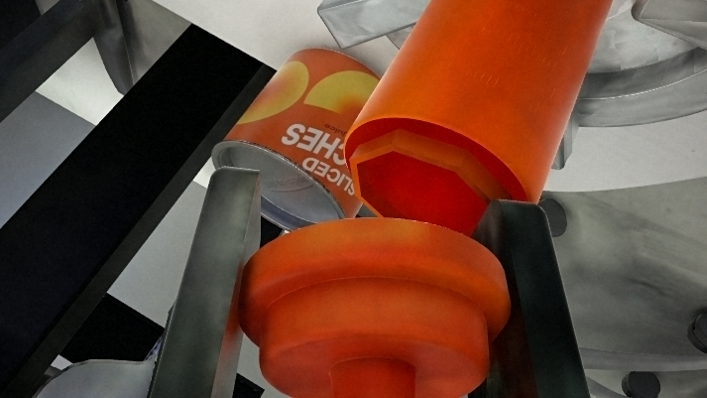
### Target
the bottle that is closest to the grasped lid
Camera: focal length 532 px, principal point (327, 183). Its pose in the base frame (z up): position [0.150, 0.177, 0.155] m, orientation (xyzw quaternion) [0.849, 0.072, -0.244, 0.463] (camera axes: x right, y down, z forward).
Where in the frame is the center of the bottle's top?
(421, 204)

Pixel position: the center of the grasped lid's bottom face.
(370, 289)

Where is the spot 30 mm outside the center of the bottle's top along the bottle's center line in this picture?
(341, 358)

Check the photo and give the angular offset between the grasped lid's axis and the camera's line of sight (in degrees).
63

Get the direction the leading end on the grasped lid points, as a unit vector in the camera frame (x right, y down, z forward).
[0.05, -0.78, 0.62]

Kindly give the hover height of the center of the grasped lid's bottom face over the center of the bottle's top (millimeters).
22.5

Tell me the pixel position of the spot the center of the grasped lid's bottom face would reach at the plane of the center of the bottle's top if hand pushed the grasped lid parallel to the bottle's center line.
(435, 167)

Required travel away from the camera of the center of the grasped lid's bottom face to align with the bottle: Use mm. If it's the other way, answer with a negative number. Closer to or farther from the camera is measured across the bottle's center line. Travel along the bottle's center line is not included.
+11.9

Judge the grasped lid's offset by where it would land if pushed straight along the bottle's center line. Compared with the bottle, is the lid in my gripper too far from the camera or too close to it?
It's too close to the camera.

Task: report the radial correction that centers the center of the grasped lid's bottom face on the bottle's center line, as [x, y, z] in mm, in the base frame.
[-1.7, -11.8, 0.0]

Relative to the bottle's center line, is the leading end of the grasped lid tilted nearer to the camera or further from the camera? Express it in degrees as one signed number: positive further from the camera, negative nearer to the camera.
+11

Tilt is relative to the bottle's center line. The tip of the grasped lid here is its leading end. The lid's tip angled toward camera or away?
away

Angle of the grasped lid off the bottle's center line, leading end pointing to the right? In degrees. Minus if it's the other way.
-25

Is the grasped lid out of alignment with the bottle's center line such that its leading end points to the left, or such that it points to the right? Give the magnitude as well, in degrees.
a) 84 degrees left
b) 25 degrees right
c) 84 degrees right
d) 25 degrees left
d

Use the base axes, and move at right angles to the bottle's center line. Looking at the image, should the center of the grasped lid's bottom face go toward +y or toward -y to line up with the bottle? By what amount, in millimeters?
11.8 mm -y

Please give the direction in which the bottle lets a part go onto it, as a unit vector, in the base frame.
[0.00, 0.00, -1.00]
